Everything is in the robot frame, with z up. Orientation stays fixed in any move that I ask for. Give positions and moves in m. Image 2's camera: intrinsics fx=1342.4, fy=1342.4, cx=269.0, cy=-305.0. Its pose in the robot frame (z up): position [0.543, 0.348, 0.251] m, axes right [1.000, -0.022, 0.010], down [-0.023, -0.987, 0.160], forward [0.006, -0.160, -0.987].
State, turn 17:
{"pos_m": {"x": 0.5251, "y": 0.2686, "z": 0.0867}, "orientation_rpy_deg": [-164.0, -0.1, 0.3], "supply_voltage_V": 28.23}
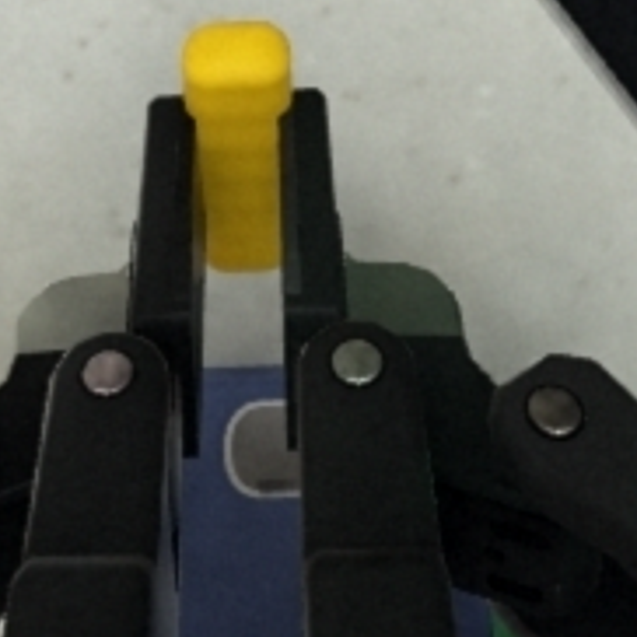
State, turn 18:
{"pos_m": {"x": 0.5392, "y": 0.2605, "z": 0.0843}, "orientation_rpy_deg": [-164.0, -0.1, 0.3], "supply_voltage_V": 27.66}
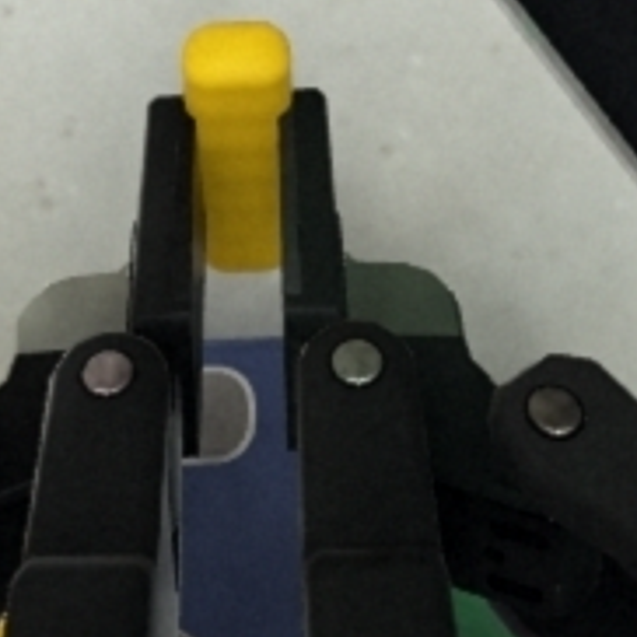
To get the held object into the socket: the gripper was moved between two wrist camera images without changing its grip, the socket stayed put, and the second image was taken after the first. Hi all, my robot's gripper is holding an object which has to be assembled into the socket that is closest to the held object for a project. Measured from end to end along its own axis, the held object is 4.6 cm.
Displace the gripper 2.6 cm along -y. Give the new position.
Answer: {"x": 0.5392, "y": 0.2345, "z": 0.0843}
